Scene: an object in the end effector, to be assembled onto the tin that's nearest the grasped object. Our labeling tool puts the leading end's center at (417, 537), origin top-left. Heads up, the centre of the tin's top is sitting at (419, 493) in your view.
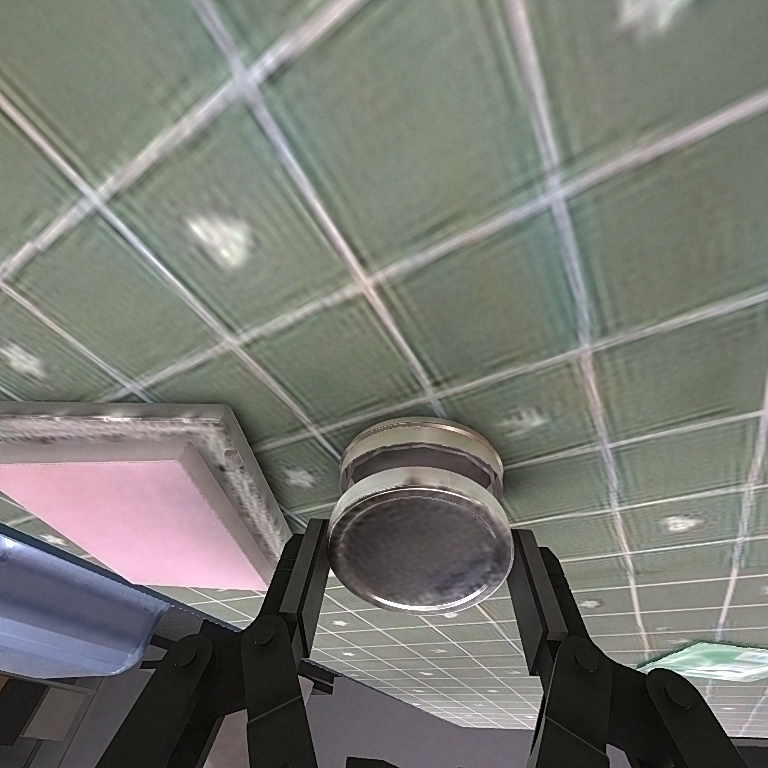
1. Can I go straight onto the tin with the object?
No. Tilt the object's tail end 16.4° away from the camera, pivoting on its leading end. Shift the object 5.4 mm toward the camera. Then push it straight on.
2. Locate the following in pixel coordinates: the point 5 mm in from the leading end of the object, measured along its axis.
(417, 548)
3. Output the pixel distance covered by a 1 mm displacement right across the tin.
2.5
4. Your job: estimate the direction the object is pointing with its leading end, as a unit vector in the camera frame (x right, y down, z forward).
[0.07, -0.44, 0.90]
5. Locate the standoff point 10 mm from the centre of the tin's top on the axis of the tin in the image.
(419, 517)
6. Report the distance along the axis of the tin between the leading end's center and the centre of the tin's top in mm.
15.3 mm
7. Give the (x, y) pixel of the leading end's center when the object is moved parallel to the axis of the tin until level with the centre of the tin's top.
(418, 500)
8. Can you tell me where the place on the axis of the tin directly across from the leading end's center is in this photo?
(419, 530)
